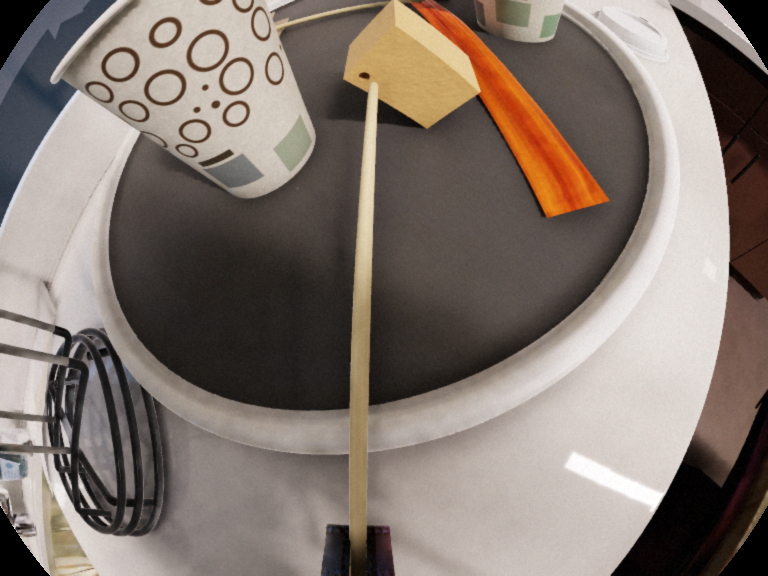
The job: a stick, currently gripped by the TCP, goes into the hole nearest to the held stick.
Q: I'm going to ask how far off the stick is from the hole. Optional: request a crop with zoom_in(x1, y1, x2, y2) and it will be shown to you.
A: zoom_in(330, 40, 430, 140)
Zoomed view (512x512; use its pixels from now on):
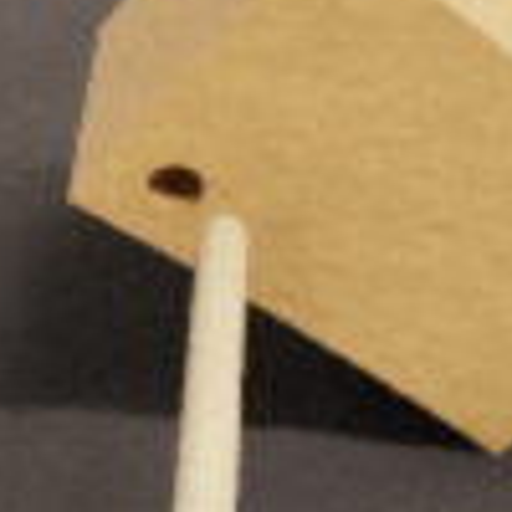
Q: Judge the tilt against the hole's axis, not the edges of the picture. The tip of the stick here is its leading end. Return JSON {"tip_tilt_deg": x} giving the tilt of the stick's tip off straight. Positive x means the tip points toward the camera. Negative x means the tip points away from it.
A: {"tip_tilt_deg": 2}
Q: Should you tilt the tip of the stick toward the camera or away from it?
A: away
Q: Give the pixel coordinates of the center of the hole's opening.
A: (175, 188)
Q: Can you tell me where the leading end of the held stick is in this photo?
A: (223, 224)
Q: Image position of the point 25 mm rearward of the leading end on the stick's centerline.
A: (209, 435)
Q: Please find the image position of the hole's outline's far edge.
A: (173, 210)
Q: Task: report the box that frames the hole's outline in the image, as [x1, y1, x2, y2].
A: [145, 165, 204, 210]
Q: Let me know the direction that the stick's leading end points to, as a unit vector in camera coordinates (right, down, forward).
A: [0.02, -0.97, 0.25]
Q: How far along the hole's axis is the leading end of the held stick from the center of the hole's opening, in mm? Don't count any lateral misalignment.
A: 5 mm
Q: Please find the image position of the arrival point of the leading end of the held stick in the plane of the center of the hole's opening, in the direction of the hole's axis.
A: (225, 188)
